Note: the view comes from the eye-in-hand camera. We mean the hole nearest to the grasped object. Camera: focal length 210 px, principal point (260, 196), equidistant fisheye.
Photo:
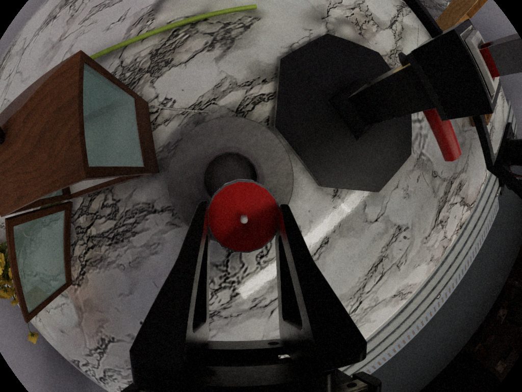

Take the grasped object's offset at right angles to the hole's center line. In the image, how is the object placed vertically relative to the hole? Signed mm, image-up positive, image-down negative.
-16.9 mm

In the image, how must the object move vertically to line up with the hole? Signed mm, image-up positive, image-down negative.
+16.9 mm

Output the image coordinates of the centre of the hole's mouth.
(230, 180)

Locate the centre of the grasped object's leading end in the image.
(242, 212)

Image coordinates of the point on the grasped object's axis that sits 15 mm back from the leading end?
(243, 218)

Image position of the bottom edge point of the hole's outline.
(230, 209)

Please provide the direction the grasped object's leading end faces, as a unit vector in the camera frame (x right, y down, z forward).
[-0.12, -0.12, 0.99]

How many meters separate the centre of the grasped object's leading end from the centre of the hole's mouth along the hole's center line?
Hard to tell from nearly end-on: probably 0.0160 to 0.0310 m. A side view would settle it.

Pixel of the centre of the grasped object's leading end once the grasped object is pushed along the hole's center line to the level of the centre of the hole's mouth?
(241, 204)
